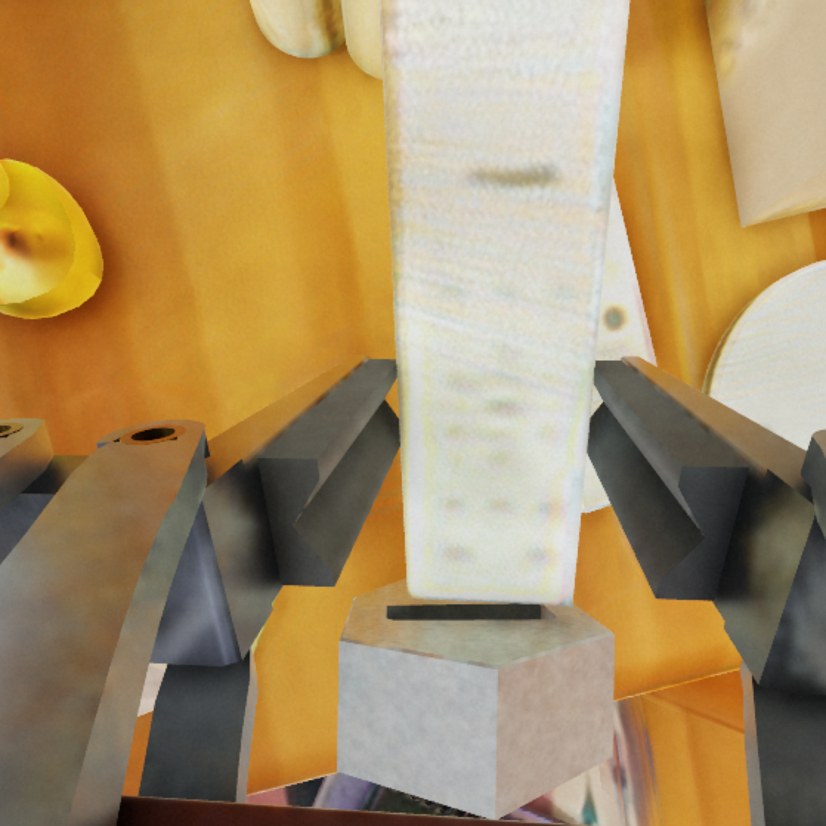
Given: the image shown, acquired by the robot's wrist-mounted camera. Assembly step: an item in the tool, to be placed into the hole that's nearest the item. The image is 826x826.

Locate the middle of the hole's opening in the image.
(469, 612)

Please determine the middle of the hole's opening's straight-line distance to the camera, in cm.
13.6 cm

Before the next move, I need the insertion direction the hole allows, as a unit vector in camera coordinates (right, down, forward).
[-0.02, 1.00, 0.00]

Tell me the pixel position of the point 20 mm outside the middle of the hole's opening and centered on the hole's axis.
(470, 537)

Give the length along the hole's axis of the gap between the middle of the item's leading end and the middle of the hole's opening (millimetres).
5.4 mm

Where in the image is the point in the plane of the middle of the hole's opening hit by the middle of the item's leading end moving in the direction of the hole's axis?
(488, 612)

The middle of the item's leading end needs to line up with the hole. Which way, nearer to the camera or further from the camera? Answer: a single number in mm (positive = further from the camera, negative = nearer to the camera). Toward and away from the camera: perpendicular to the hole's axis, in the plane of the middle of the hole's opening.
0.1

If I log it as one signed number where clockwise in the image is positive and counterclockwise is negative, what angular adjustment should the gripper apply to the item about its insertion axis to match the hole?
-10°

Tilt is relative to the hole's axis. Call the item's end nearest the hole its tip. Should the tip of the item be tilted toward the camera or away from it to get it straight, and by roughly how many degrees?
Toward the camera, 18°

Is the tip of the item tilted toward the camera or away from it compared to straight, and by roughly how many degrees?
Away from the camera, 18°
